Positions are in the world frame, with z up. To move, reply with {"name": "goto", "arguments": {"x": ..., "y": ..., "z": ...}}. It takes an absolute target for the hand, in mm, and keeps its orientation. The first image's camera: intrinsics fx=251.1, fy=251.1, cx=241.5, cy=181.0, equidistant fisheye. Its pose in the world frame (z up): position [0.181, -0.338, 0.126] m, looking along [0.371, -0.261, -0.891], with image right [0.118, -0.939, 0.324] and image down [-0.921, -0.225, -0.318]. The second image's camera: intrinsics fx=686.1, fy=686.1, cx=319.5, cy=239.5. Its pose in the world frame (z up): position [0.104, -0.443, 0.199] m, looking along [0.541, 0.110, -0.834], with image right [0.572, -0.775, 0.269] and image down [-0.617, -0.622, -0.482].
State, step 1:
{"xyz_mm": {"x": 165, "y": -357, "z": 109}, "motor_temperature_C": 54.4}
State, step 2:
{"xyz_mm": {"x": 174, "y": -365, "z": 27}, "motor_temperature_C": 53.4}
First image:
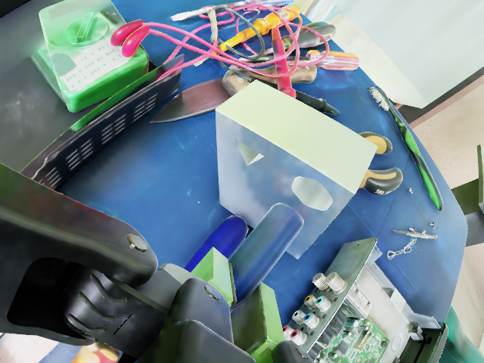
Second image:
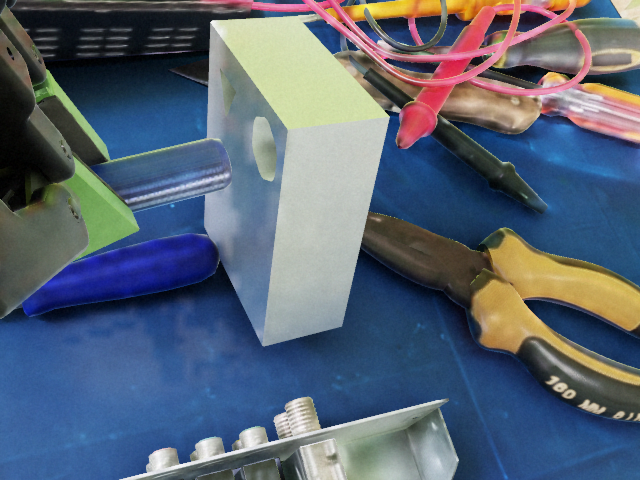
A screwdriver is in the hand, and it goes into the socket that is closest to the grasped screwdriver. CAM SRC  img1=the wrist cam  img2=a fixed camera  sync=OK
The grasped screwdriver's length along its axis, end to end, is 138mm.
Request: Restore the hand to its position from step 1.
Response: {"name": "goto", "arguments": {"x": 165, "y": -357, "z": 109}}

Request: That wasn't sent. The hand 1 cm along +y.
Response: {"name": "goto", "arguments": {"x": 174, "y": -355, "z": 27}}
